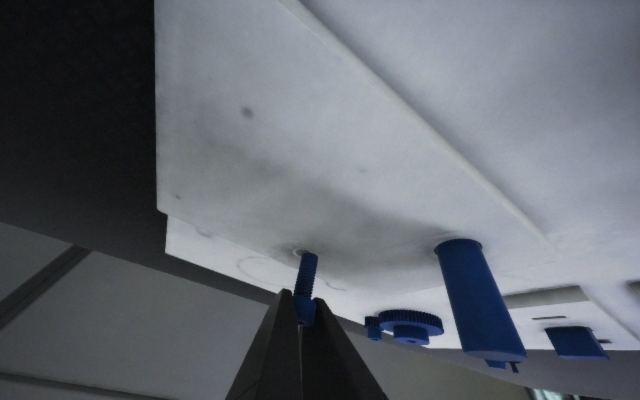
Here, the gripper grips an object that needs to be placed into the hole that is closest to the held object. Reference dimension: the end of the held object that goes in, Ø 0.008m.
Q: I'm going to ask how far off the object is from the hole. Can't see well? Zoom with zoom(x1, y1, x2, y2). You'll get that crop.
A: zoom(230, 210, 360, 340)
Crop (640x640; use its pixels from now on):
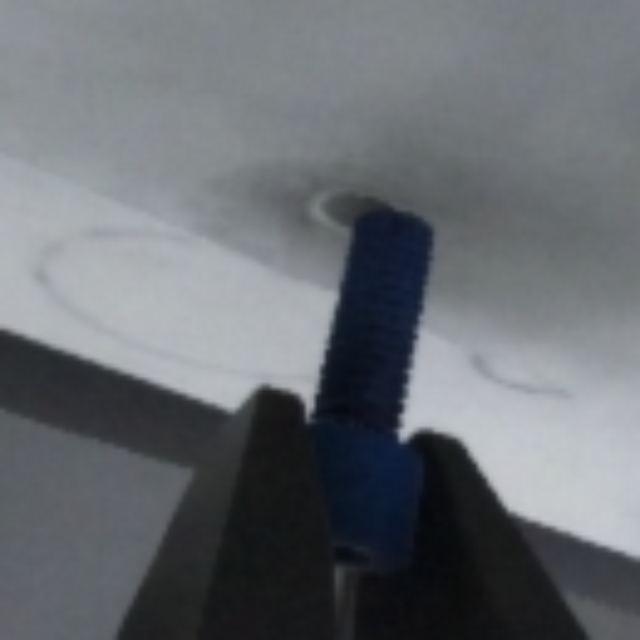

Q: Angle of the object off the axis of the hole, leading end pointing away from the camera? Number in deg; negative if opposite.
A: 0

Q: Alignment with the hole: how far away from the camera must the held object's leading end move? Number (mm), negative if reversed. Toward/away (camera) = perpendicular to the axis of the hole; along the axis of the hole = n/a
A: 13.0

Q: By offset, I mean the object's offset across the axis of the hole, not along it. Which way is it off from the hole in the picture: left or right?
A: Right

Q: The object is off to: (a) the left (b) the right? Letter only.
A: b

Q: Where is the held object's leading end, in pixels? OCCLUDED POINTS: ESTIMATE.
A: [395, 229]

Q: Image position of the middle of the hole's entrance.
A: [361, 214]

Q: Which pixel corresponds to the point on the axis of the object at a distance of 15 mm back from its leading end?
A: [363, 385]

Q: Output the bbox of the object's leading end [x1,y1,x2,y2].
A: [355, 208, 435, 248]

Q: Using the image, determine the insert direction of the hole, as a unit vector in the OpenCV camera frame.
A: [0.16, -0.73, 0.67]

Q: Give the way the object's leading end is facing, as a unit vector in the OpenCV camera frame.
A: [0.15, -0.73, 0.67]

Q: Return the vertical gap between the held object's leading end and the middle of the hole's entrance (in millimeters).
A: 7.1

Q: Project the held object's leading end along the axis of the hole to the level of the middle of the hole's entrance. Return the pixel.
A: [408, 166]
